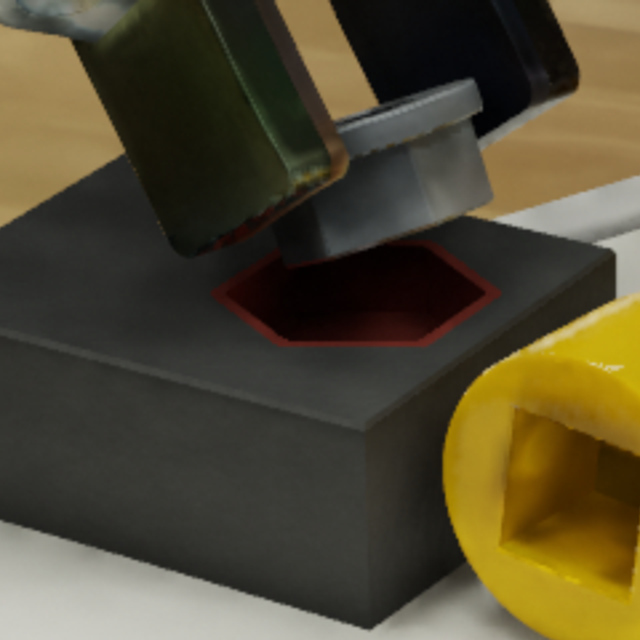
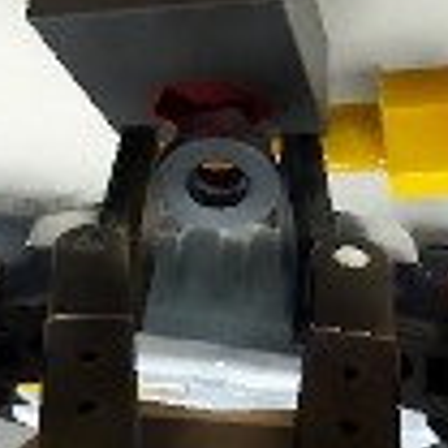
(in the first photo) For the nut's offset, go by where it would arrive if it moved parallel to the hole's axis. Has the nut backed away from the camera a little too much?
No

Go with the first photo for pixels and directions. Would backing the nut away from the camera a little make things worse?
No

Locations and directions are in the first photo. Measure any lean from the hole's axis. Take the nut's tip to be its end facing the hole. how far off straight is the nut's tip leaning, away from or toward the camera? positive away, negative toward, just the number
-21°

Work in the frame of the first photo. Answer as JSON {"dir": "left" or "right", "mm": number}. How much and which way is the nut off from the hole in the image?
{"dir": "right", "mm": 3.5}

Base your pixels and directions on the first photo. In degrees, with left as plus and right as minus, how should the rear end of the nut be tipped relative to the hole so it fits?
-17°
